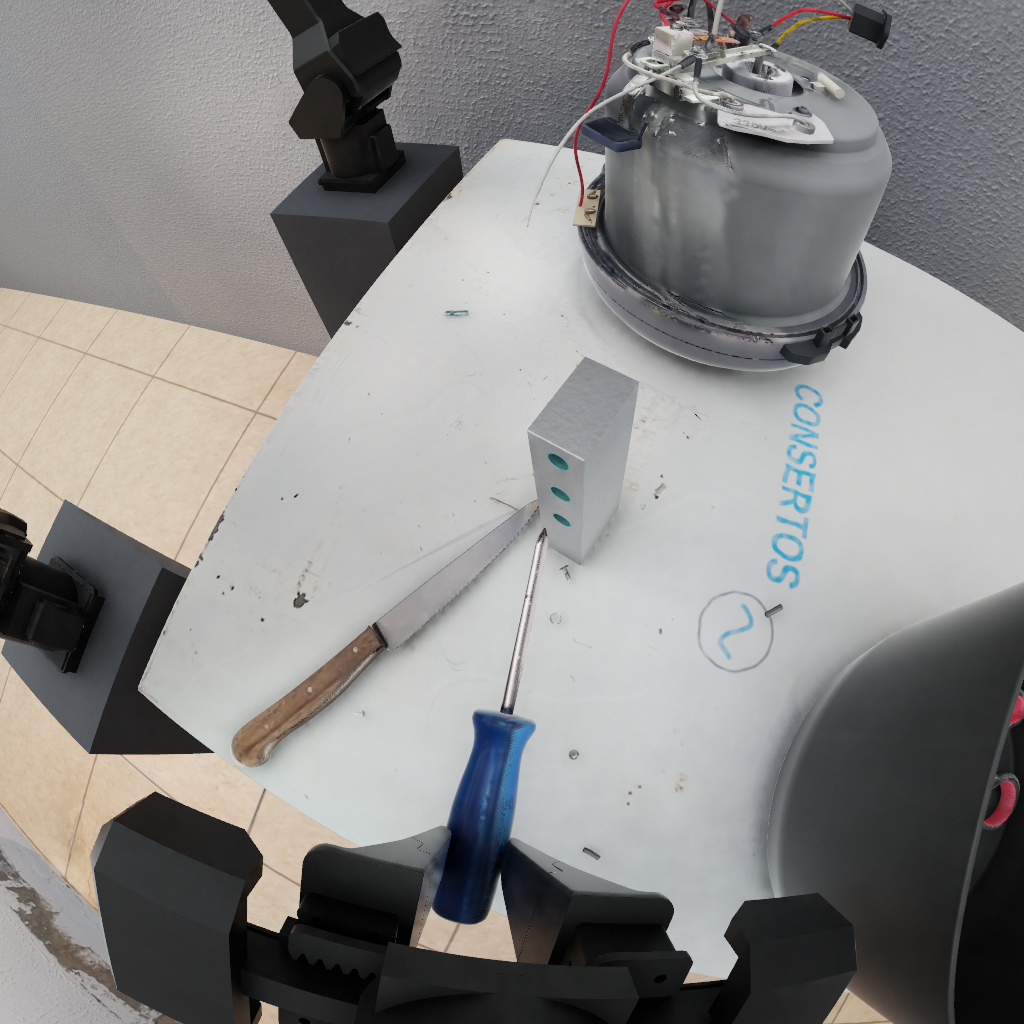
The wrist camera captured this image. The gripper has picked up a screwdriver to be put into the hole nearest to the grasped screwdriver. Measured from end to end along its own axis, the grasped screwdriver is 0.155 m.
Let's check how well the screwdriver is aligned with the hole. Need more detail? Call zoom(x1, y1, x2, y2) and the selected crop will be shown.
zoom(480, 440, 610, 570)
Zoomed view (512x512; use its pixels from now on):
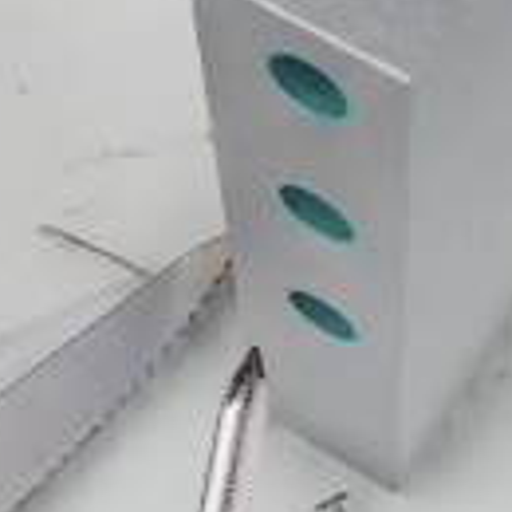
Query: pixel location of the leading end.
[256, 348]
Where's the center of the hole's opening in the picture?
[315, 213]
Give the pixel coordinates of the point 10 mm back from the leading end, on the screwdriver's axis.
[235, 448]
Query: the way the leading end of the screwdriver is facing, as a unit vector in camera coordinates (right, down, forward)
[0.21, -0.94, 0.27]
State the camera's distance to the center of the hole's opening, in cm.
20.2 cm
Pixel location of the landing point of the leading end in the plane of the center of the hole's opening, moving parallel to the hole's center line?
[339, 229]
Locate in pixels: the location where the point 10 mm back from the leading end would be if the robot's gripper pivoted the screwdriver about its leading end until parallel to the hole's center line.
[197, 430]
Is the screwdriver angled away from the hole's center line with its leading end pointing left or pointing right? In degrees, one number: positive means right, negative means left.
-23
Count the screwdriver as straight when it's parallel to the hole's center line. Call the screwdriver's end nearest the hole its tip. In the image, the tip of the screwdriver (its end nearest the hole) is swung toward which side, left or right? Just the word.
left
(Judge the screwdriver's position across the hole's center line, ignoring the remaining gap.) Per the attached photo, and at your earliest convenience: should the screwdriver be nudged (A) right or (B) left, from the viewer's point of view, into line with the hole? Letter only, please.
B
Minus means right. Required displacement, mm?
2.8 mm
